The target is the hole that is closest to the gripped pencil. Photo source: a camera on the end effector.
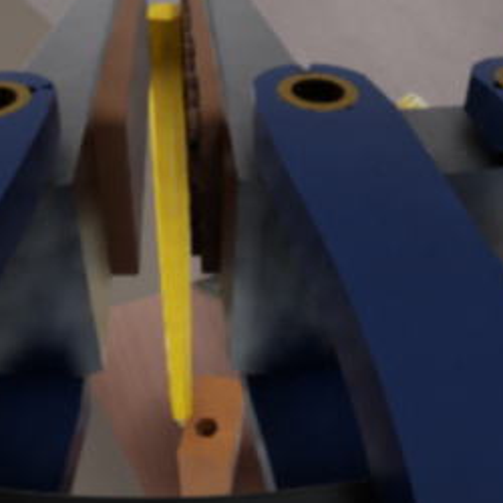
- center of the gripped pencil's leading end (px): (182, 425)
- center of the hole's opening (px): (206, 427)
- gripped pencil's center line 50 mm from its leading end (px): (179, 362)
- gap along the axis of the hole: 2.1 mm
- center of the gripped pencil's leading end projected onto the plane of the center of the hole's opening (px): (182, 427)
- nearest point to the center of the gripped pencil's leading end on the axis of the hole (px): (206, 424)
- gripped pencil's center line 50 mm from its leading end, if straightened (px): (176, 352)
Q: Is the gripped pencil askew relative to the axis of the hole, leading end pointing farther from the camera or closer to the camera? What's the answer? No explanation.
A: farther
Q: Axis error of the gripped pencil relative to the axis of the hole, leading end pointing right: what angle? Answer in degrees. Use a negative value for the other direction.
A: -0.8
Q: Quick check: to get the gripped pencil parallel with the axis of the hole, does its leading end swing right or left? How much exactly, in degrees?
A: right, 0.8°
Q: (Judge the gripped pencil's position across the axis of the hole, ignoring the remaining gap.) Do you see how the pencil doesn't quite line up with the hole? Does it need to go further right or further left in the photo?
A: It needs to go further right.
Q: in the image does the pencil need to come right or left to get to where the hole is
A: right
